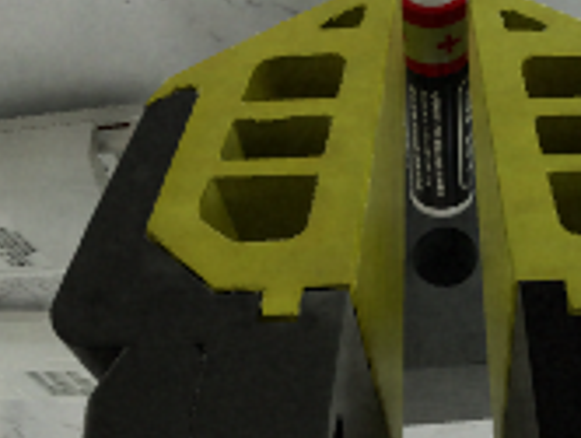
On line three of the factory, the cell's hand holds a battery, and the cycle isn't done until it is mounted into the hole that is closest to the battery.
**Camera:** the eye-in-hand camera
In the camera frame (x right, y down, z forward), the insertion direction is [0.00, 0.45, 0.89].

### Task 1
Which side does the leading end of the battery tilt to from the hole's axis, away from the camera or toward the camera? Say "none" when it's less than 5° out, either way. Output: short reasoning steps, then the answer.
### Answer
If it were straight, the battery would be seen about 29° from end-on
It's seen about 39° from end-on
Its tail end leans 39 - 29 = 10° away from the camera, so its leading end points toward the camera
Answer: Toward
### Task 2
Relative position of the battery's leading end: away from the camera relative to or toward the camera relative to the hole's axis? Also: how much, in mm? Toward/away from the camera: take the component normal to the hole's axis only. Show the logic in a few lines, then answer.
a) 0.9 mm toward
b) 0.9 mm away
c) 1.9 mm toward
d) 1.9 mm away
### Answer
Leading end at [442, 195], hole at [444, 256]
Gap along the axis ≈ 18.8 mm
Pushed straight in, it lands at [446, 246]
Its miss has a component of 9.5 px away from the camera
Scale that way ≈ 4.98 px/mm
Offset = 9.5 / 4.98 = 1.9 mm
Answer: d
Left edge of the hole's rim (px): [411, 259]
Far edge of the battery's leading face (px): [440, 172]
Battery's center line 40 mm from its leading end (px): [433, 8]
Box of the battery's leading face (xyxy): [411, 172, 473, 220]
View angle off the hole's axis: 26°
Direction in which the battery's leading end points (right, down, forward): [0.00, 0.60, 0.80]
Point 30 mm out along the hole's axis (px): [438, 171]
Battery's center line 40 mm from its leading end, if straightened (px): [431, 47]
